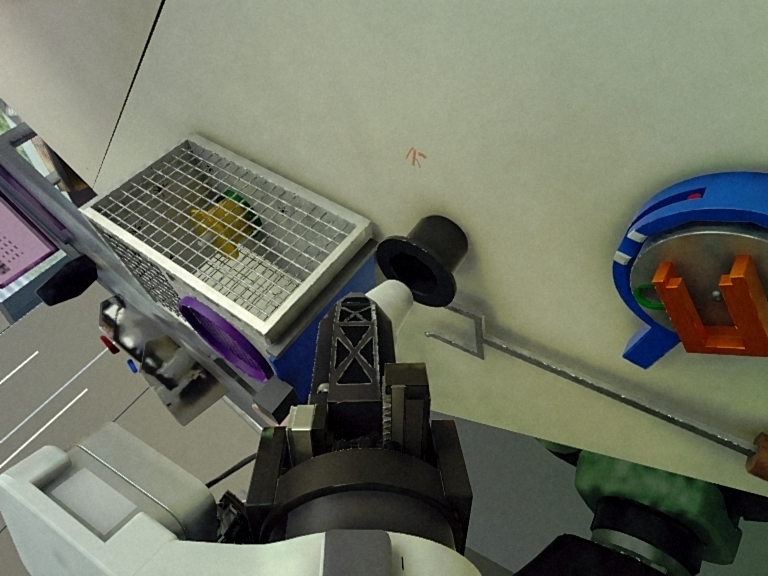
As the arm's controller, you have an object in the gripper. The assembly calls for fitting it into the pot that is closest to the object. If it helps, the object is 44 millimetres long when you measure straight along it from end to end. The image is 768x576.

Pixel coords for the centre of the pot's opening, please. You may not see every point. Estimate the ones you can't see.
(413, 274)

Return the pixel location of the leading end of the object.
(396, 296)

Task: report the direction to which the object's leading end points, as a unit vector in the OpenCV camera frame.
[0.47, -0.47, 0.75]

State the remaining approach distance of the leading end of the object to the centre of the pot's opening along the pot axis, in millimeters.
15.4 mm

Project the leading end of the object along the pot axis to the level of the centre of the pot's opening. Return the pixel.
(412, 276)

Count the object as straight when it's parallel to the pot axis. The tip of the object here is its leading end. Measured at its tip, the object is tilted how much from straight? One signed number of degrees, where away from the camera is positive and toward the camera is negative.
+21.3°

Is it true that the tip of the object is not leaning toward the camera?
Yes

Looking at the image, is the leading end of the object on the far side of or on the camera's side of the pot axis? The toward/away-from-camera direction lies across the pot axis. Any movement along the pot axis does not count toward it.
far side

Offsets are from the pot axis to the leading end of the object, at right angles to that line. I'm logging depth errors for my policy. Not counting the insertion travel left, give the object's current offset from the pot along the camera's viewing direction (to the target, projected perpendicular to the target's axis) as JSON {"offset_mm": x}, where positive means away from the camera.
{"offset_mm": 2.5}

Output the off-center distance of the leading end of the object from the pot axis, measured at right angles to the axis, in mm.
2.5
